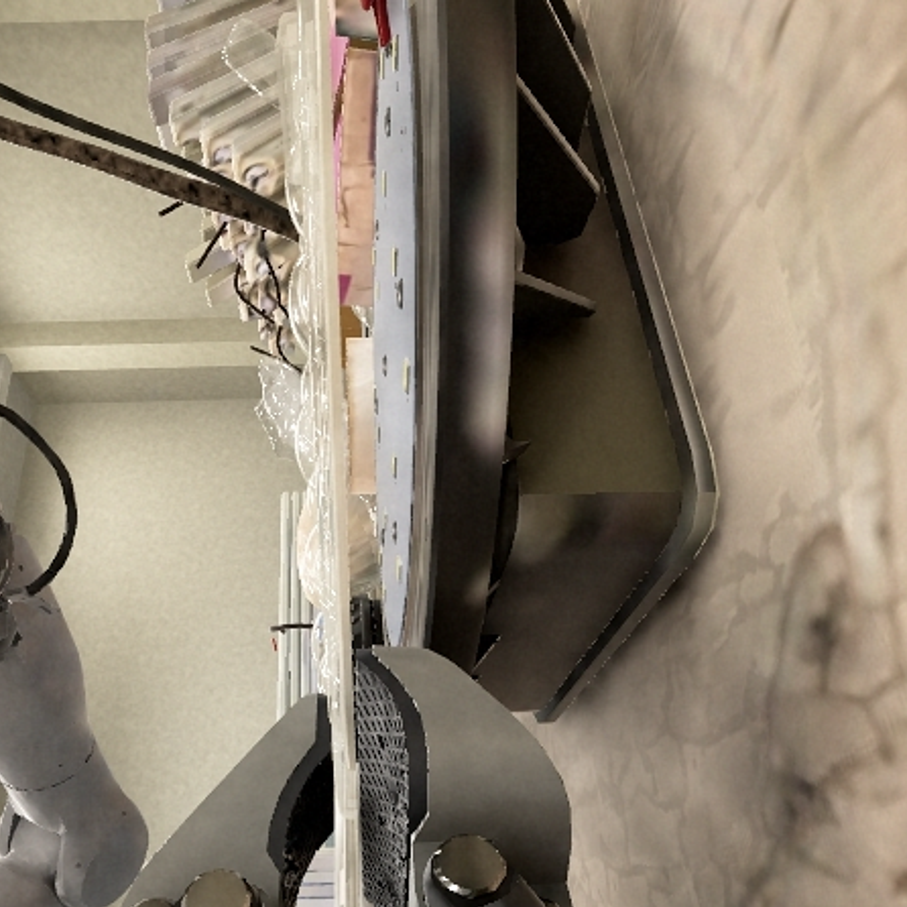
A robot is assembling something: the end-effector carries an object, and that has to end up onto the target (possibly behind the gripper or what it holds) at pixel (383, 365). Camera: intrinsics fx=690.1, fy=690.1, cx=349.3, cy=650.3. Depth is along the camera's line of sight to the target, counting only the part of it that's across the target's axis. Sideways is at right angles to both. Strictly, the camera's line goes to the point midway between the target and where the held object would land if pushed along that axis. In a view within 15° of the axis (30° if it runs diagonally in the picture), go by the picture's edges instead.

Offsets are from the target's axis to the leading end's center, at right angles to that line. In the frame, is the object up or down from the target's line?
It's down from the line in the frame.

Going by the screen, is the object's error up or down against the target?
The error is down on the screen.

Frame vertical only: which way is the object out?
Toward the bottom
